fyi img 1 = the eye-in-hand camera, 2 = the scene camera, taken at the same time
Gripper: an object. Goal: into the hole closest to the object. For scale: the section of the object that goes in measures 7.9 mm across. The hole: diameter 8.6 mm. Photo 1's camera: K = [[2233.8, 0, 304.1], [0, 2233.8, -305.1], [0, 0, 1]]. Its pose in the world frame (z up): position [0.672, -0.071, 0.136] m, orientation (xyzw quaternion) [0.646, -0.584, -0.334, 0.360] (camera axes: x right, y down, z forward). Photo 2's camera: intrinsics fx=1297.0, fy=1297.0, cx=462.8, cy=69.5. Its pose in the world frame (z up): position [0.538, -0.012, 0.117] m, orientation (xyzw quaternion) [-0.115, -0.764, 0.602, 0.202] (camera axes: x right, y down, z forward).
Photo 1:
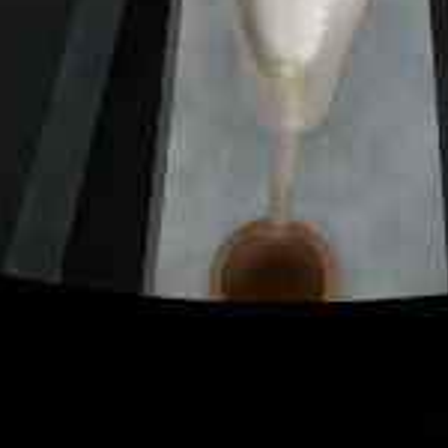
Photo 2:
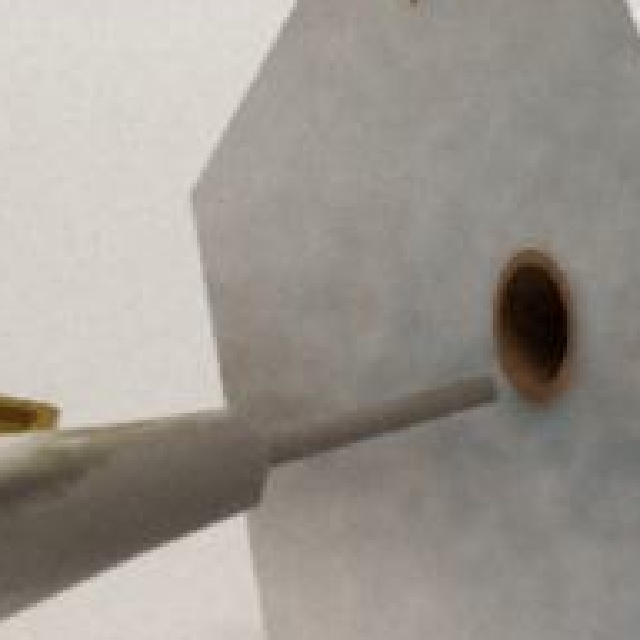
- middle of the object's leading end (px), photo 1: (279, 215)
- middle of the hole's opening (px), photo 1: (273, 280)
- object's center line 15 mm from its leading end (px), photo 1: (286, 118)
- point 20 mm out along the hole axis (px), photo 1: (278, 201)
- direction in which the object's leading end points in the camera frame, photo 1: [-0.04, 0.67, 0.74]
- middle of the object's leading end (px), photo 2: (490, 387)
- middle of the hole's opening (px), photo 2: (532, 325)
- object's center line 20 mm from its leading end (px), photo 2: (213, 464)
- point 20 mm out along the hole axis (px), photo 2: (263, 341)
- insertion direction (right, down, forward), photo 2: [0.86, 0.05, 0.50]
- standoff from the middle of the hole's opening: 2.2 mm
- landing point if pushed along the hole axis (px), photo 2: (517, 385)
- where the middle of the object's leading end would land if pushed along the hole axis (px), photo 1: (279, 223)

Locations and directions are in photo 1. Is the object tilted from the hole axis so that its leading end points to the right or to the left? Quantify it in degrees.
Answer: 0 degrees

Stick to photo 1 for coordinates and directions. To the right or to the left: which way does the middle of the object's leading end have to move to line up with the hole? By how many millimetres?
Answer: 0.2 mm left

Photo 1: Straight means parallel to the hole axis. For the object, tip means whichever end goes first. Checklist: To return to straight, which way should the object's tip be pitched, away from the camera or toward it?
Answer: The tip should be pitched 11° away from the camera.

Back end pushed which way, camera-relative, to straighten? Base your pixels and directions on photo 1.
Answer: Toward the camera.

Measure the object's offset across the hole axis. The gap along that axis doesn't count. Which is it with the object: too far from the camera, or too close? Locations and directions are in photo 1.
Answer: Too far from the camera, 4.8 mm.

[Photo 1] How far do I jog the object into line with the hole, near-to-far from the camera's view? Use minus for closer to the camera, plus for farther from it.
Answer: -4.8 mm

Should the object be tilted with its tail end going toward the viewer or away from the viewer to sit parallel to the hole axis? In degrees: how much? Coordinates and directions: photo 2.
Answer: 5 degrees toward

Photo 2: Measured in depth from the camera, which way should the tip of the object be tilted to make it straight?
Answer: Away from the camera
